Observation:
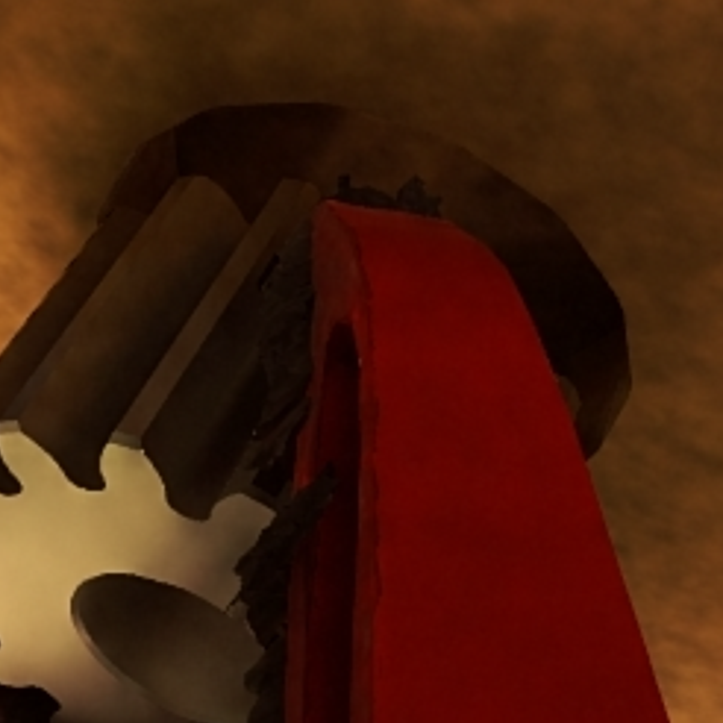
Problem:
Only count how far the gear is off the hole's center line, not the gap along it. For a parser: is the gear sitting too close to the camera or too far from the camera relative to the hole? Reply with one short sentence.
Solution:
It is too far from the camera.

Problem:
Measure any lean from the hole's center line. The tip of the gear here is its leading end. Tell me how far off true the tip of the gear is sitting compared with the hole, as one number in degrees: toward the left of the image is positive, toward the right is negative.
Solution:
-5°
